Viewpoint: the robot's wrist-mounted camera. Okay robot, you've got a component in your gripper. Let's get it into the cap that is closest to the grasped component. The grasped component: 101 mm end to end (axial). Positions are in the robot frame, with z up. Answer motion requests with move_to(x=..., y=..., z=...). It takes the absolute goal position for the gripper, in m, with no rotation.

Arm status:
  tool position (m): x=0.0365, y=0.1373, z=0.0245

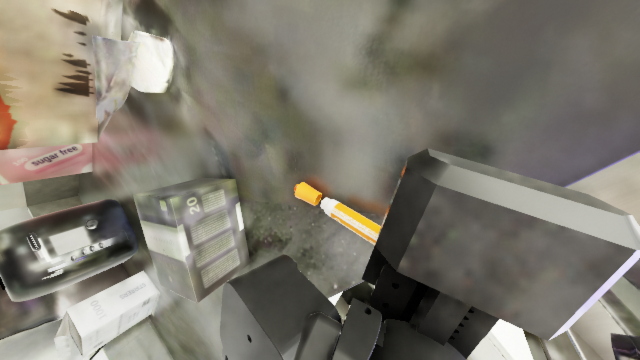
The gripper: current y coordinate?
0.1373 m
